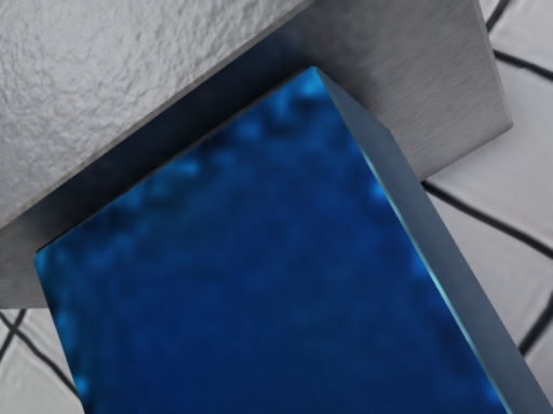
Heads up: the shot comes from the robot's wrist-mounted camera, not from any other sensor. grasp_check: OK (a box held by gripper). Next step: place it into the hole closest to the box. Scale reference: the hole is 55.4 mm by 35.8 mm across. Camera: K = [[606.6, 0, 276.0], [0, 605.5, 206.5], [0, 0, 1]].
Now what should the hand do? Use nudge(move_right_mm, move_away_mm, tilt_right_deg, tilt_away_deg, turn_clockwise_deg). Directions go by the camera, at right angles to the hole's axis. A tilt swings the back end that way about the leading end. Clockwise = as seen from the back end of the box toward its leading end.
nudge(-0.1, 4.4, -1, 0, -1)
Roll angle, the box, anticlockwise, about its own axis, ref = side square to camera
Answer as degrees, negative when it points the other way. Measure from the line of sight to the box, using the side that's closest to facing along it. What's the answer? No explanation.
22
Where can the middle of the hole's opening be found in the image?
(220, 185)
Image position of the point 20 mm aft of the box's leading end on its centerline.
(268, 287)
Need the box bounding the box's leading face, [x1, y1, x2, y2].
[28, 53, 382, 263]
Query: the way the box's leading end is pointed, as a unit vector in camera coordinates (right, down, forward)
[-0.42, -0.85, 0.31]
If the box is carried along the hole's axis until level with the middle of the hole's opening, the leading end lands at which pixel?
(216, 175)
